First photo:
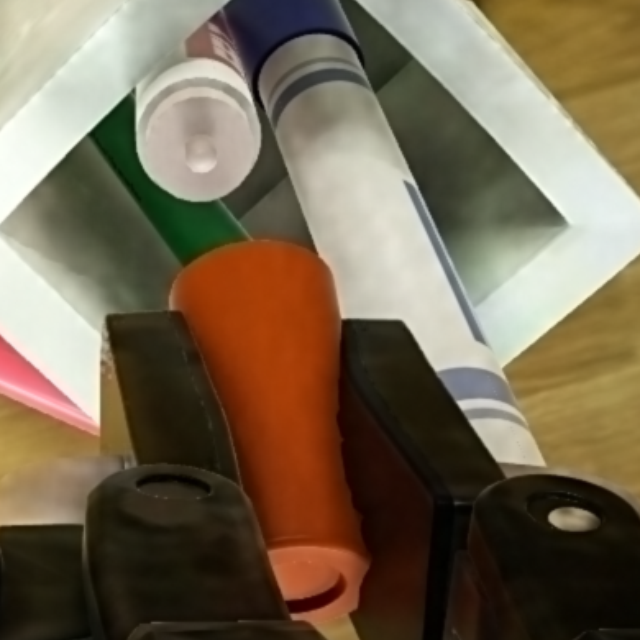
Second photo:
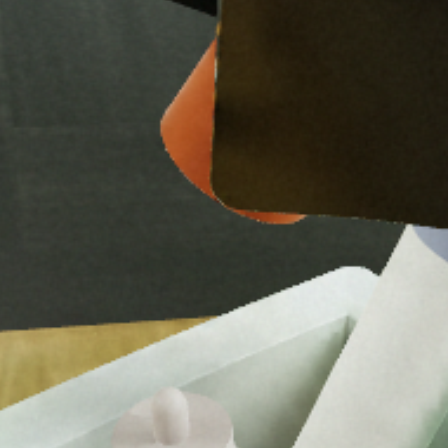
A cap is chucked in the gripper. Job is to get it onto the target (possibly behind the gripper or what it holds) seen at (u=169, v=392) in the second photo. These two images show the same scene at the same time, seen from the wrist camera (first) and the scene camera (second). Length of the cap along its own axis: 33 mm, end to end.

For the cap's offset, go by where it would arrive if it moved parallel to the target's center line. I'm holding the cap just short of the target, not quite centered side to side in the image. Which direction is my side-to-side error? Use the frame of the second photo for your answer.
Rightward.
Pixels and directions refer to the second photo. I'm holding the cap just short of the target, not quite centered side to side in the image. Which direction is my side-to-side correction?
Leftward.
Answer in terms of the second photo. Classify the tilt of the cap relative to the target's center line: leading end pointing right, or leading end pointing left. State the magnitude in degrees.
26.9 deg left
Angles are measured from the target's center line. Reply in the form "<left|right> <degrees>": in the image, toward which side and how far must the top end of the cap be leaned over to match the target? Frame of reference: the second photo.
left 26.9
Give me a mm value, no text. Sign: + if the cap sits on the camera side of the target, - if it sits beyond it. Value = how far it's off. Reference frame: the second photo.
-2.1
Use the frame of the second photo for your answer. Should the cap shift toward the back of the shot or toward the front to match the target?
Toward the front
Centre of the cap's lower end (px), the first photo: x=251, y=292
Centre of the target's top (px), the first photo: x=202, y=161
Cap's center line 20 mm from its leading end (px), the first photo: x=276, y=463
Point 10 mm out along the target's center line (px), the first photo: x=211, y=193
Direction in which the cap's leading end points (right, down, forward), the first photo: [0.01, -0.78, 0.62]
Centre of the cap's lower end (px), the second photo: x=235, y=164
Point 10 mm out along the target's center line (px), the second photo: x=174, y=310
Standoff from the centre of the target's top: 25.3 mm
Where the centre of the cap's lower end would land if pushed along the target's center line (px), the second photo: x=219, y=381
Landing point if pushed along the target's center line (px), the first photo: x=225, y=200
